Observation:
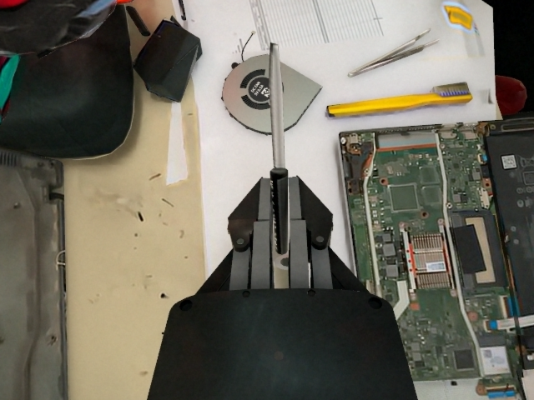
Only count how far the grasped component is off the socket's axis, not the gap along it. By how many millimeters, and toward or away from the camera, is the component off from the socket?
2.6 mm toward the camera.

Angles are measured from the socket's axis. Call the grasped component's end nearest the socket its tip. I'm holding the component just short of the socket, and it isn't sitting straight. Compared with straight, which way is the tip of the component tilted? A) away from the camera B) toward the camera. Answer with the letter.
A

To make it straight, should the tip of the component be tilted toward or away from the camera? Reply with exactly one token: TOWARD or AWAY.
TOWARD

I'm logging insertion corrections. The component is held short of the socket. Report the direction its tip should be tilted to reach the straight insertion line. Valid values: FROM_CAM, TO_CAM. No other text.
TO_CAM

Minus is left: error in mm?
-4.0 mm

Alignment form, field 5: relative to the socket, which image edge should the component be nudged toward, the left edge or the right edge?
Right edge

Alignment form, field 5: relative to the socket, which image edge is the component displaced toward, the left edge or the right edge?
Left edge
